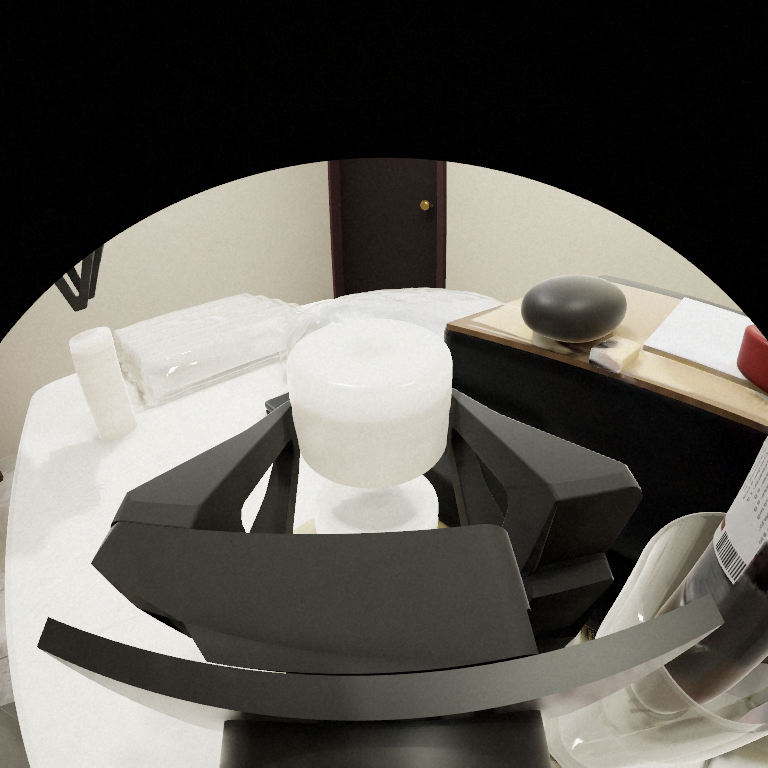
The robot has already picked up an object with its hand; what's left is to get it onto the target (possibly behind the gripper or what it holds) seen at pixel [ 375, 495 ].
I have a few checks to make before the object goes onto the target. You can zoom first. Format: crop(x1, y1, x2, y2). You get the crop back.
crop(210, 320, 500, 610)
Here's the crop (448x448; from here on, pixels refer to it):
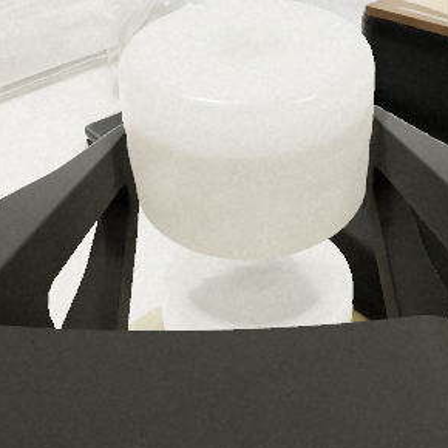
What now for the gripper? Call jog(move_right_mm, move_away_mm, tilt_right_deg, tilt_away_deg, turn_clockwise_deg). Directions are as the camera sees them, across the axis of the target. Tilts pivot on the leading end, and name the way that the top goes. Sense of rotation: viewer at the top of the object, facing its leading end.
jog(0.1, 2.6, 0, 7, 0)
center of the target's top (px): (255,270)
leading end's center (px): (251,174)
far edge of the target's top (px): (253,214)
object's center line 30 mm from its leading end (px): (245,61)
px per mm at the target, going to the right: 3.7
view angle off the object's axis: 50°
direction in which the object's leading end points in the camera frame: [0.02, 0.84, 0.54]
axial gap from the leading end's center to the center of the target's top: 32.6 mm
